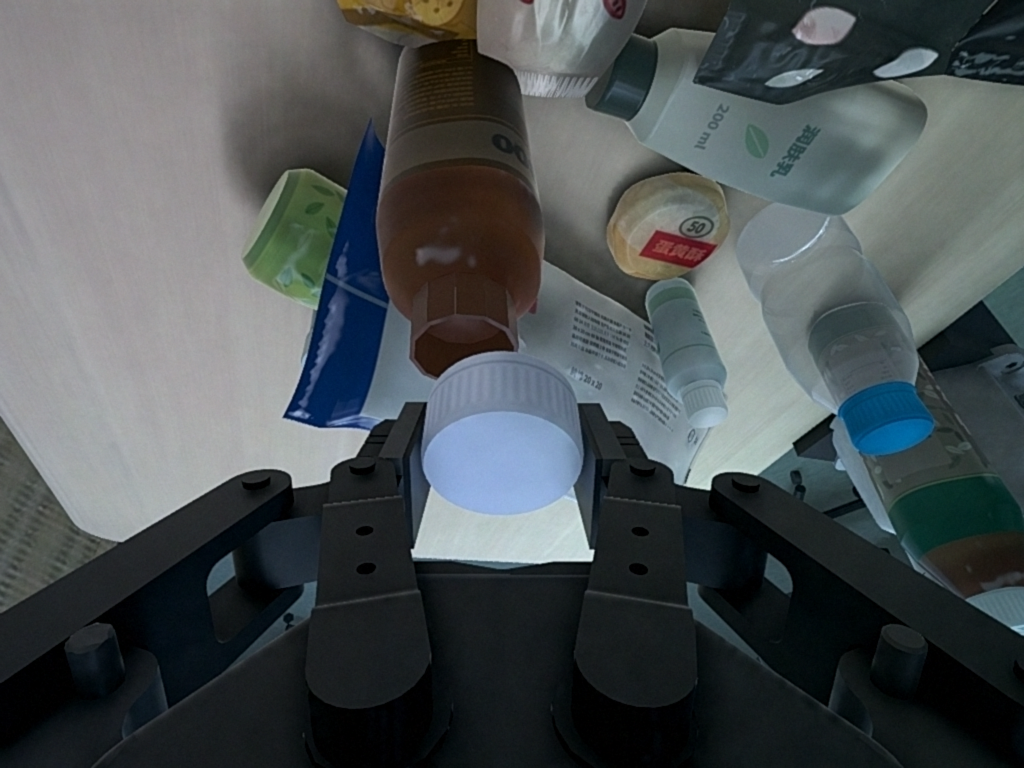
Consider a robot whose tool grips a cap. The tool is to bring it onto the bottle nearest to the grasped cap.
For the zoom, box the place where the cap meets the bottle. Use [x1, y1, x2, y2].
[280, 190, 640, 550]
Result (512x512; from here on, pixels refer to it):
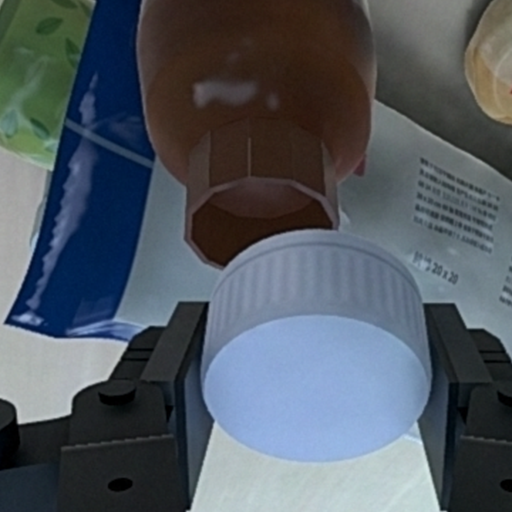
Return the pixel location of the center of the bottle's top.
(261, 231)
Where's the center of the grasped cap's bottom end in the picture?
(316, 308)
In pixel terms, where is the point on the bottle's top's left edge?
(183, 234)
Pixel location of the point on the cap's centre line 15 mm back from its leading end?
(316, 369)
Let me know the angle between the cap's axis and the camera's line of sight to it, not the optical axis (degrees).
43
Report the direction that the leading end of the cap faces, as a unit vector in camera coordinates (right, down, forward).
[-0.01, -0.66, 0.75]
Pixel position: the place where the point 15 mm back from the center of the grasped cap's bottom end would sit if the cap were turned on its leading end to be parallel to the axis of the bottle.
(321, 379)
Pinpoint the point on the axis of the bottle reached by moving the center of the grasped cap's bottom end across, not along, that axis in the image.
(263, 337)
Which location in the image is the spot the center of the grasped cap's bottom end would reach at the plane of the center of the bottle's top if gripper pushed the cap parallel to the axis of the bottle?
(309, 200)
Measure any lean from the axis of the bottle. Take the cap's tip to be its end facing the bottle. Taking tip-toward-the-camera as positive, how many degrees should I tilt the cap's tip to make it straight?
11 degrees
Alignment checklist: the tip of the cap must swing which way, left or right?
left
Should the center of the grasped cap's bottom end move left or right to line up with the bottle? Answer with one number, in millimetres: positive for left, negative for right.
+10.1
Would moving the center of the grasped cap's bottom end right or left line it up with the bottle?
Left
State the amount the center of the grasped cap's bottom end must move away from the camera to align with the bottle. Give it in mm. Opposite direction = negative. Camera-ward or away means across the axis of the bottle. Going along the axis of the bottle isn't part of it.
+9.0
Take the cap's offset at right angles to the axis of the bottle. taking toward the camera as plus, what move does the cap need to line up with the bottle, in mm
-9.0 mm
